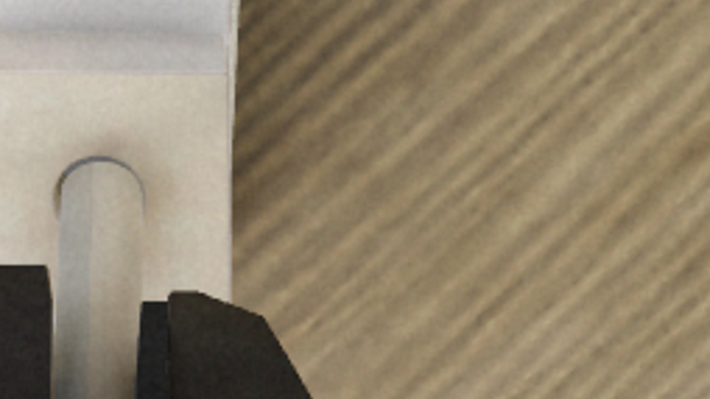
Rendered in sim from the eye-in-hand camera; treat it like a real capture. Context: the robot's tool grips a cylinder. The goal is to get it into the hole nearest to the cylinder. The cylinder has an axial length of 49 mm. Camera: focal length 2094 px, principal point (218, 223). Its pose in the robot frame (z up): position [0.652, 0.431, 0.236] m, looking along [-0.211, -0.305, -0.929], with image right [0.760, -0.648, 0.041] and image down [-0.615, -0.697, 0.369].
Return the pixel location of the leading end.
(101, 194)
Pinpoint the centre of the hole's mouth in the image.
(98, 198)
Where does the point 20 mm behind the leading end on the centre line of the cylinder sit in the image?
(98, 309)
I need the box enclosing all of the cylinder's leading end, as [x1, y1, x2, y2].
[61, 161, 141, 226]
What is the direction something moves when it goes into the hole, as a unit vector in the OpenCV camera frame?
[-0.04, -0.37, 0.93]
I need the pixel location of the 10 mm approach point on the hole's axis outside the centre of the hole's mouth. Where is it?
(97, 232)
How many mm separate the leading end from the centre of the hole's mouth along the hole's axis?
2.8 mm
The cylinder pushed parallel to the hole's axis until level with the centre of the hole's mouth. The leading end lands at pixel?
(101, 184)
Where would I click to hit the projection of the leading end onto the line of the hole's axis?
(98, 207)
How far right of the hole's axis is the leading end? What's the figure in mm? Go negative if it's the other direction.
0.3
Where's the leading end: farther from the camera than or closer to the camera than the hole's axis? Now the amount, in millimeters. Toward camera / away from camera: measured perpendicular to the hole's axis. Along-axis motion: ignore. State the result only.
1.6 mm closer
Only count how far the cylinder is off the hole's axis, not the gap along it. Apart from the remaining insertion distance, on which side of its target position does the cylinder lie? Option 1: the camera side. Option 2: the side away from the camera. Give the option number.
1
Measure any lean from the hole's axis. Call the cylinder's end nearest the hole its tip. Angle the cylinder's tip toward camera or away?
away
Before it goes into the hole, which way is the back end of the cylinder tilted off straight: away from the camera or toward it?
The back end is tilted 15° away from the camera.
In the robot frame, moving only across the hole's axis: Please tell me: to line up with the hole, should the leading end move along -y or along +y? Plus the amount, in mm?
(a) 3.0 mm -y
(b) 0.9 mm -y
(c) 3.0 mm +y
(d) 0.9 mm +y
b
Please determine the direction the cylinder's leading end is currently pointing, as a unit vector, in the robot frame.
[0.17, 0.19, -0.97]
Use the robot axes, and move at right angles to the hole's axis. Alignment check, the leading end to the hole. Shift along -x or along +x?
-x
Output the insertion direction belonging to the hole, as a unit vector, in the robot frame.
[0.00, 0.00, -1.00]
